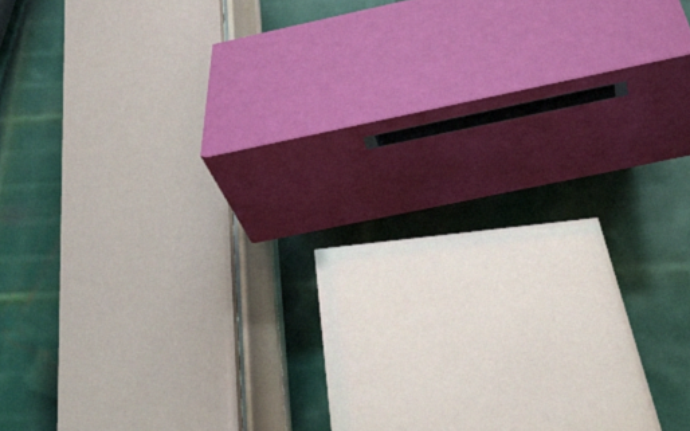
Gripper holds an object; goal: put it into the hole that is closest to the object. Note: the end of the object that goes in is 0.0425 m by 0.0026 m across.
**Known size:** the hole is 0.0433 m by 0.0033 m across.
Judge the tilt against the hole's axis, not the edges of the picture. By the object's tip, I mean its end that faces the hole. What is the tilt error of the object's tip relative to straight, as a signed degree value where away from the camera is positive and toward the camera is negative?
-3°

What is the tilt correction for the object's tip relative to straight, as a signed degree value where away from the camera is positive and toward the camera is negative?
+3°

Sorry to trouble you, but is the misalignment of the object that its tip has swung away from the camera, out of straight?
No

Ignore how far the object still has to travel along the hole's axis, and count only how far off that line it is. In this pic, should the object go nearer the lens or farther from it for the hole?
Farther

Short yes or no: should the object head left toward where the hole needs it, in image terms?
No

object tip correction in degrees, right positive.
4

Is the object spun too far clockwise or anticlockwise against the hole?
clockwise
